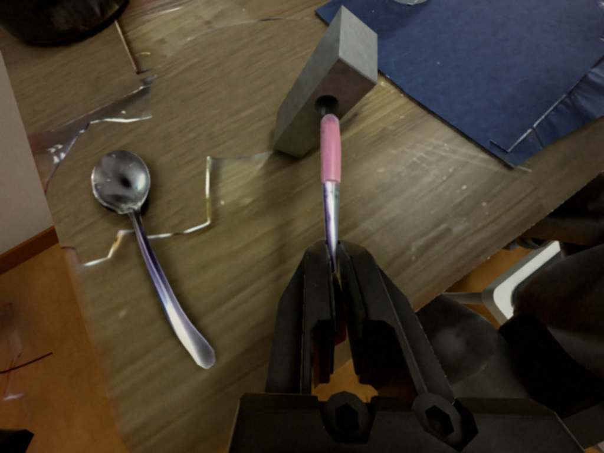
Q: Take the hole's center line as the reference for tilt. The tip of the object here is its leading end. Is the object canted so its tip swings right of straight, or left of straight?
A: Left
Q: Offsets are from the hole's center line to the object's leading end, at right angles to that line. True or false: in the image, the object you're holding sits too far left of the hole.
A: False
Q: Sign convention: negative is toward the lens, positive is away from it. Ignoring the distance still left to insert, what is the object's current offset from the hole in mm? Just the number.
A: 4
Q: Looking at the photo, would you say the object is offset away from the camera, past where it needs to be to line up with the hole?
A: Yes
